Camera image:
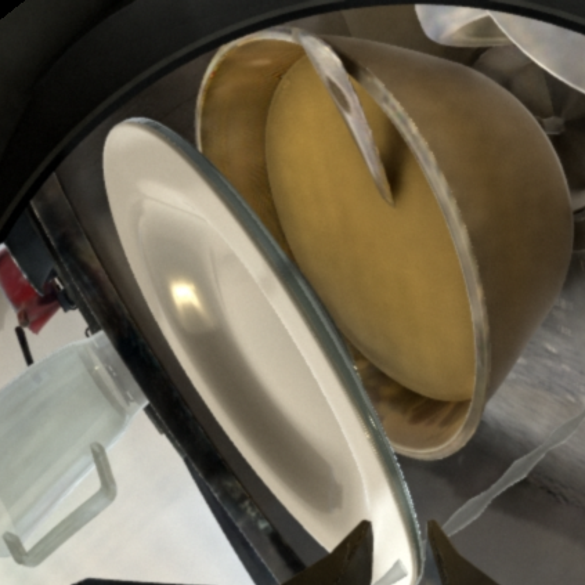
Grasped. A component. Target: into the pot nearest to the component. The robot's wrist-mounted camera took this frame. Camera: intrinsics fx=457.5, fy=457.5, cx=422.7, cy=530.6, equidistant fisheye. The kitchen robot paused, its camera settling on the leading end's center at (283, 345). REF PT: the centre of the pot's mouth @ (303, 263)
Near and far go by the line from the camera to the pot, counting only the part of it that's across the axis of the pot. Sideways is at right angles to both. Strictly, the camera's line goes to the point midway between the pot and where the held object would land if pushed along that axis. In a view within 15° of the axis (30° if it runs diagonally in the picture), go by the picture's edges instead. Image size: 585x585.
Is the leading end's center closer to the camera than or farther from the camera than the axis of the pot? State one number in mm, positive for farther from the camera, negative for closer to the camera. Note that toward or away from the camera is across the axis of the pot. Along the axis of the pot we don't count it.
5.8
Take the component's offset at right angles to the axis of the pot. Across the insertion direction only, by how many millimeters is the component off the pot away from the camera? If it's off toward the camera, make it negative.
+5.8 mm
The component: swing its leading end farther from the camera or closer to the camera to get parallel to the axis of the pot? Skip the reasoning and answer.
Closer
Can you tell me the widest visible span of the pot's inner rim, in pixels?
446 px
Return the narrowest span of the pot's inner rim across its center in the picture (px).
206 px
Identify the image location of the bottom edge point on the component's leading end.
(349, 457)
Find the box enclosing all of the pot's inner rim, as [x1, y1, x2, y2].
[202, 41, 474, 451]
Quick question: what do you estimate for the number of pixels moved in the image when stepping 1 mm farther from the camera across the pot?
0.9
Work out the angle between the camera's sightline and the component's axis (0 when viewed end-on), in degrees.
72°
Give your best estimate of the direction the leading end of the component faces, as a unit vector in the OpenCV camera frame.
[0.72, -0.63, 0.31]
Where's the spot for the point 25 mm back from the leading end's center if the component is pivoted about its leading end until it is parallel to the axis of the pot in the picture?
(233, 378)
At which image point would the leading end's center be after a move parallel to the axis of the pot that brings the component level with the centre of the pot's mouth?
(327, 319)
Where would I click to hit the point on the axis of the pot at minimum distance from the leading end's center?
(255, 289)
